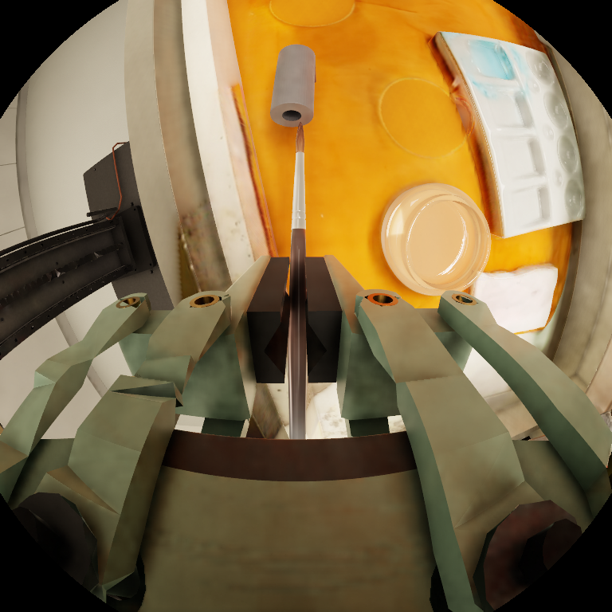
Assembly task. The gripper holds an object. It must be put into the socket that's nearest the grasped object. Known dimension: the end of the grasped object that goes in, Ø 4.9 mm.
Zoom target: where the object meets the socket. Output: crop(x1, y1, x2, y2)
crop(250, 80, 350, 180)
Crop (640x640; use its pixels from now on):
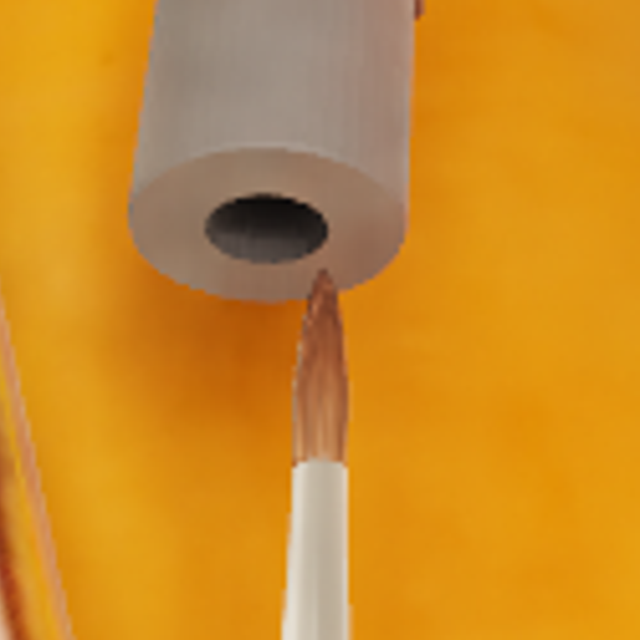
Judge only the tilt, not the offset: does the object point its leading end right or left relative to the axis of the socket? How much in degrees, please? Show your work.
Leading end at (324, 269)
20 mm back along its center line: (319, 488)
If it were straight, that would be at (313, 484)
The difference has a component of 6.7 px right
At about 14.38 px/mm, that's 6.7 / 14.38 = 0.5 mm
Its tail end leans asin(0.5 / 20) = 1° that way, so its leading end points left
Answer: 1° left
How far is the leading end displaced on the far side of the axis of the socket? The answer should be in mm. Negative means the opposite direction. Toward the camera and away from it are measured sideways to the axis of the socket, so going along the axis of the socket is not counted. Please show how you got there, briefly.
Leading end at (324, 269), socket at (266, 229)
Gap along the axis ≈ 1.8 mm
Pushed straight in, it lands at (325, 251)
Its miss has a component of 19.0 px to the far side
Scale that way ≈ 7.56 px/mm
Offset = 19.0 / 7.56 = 2.5 mm
Answer: +2.5
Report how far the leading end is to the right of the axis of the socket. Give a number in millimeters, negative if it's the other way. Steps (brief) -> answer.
Leading end at (324, 269), socket at (266, 229)
Gap along the axis ≈ 1.8 mm
Pushed straight in, it lands at (325, 251)
Its miss has a component of 60.1 px right
Scale that way ≈ 13.67 px/mm
Offset = 60.1 / 13.67 = 4.4 mm
Answer: +4.4
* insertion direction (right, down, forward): [0.03, -0.99, -0.10]
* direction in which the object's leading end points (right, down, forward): [0.01, -0.99, -0.13]
